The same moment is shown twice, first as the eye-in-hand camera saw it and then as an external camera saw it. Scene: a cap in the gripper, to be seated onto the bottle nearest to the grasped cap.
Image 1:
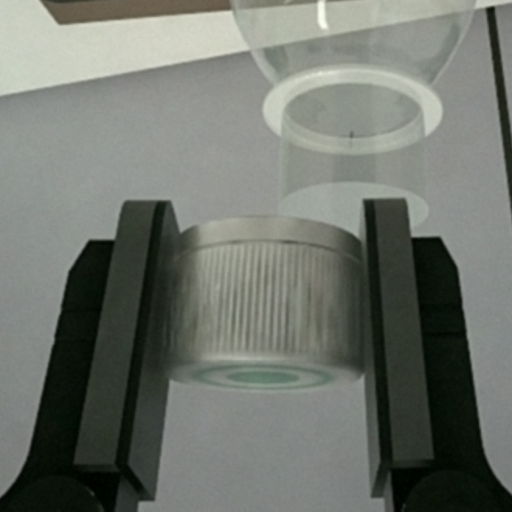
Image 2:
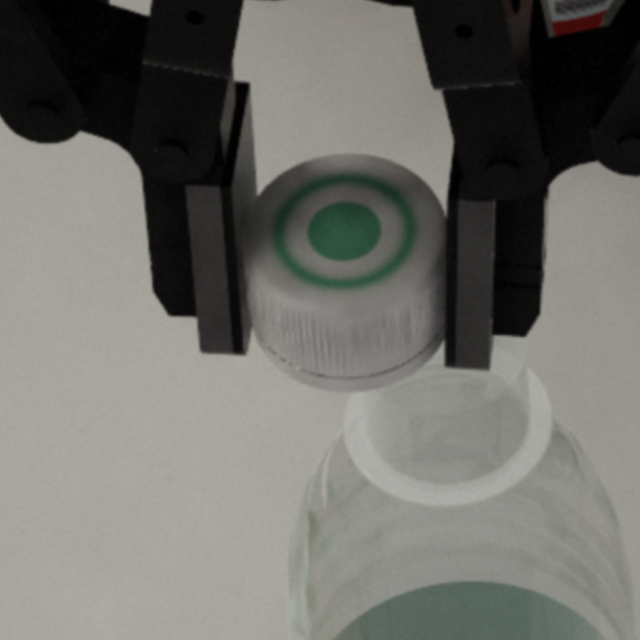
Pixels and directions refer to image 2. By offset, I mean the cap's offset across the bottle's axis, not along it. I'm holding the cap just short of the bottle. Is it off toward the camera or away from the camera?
It's off away from the camera.
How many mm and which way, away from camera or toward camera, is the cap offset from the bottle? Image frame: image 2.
3 mm away from the camera.
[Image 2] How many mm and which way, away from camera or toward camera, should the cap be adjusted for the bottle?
3 mm toward the camera.
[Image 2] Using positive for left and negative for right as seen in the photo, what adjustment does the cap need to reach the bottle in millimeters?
-13 mm
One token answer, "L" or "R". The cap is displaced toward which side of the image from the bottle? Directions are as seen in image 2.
L
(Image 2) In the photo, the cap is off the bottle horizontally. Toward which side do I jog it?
The right side
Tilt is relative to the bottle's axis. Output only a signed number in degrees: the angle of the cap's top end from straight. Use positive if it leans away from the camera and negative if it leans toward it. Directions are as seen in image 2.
-2
